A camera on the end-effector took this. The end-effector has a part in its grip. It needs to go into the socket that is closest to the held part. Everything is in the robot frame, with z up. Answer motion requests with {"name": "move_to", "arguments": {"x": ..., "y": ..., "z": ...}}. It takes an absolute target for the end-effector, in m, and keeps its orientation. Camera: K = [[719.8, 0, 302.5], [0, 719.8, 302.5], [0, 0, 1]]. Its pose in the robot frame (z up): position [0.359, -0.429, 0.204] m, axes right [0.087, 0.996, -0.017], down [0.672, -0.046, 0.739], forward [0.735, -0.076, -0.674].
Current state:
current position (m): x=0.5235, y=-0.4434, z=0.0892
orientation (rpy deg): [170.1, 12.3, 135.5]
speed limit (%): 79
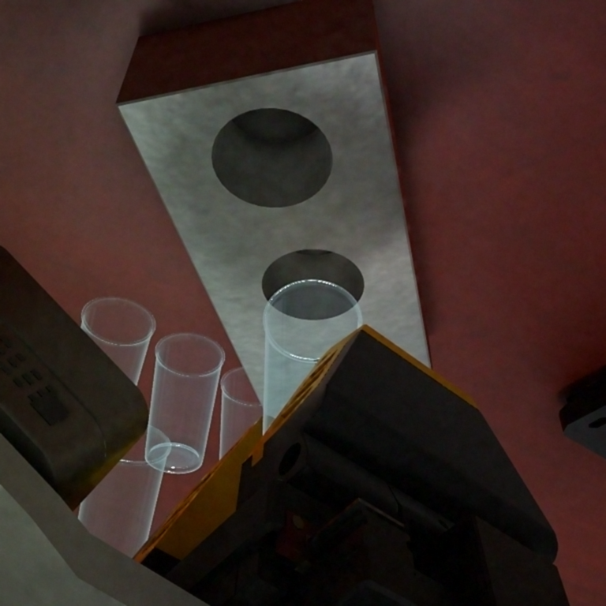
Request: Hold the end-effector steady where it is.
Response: {"name": "move_to", "arguments": {"x": 0.5235, "y": -0.4434, "z": 0.0892}}
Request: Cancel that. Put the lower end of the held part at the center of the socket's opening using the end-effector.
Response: {"name": "move_to", "arguments": {"x": 0.5237, "y": -0.4435, "z": 0.0737}}
